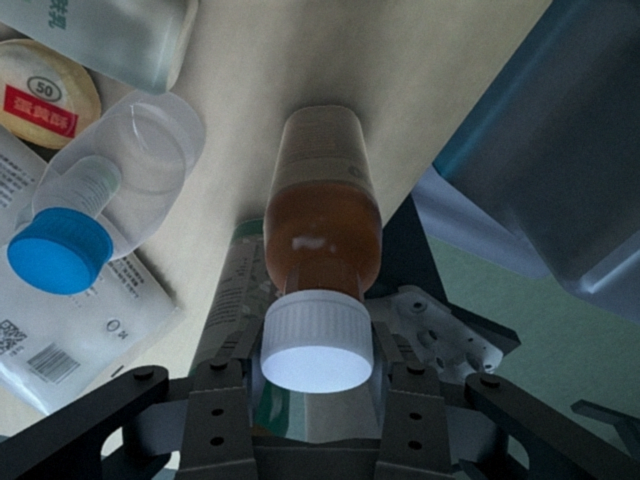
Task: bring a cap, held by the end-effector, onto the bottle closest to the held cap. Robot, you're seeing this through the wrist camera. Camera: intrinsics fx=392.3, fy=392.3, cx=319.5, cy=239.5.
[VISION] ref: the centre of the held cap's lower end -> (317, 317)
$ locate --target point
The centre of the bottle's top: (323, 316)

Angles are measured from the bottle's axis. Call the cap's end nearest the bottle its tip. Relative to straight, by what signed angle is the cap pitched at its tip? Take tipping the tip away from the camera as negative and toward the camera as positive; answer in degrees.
+10.0°

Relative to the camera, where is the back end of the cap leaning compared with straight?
Away from the camera

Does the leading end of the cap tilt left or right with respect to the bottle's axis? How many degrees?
0.5° right

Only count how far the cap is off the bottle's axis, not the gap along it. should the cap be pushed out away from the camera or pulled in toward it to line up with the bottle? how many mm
pushed out away from the camera, 5.5 mm

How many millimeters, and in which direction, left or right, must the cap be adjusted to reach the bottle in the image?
2.0 mm, right
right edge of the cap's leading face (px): (369, 318)
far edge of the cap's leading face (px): (317, 342)
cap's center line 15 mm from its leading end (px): (317, 355)
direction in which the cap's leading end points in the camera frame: [0.01, -0.74, 0.67]
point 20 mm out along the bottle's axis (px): (323, 359)
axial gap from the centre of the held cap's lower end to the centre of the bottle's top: 5.7 mm
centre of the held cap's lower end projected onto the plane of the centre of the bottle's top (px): (317, 306)
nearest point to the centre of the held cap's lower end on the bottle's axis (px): (323, 327)
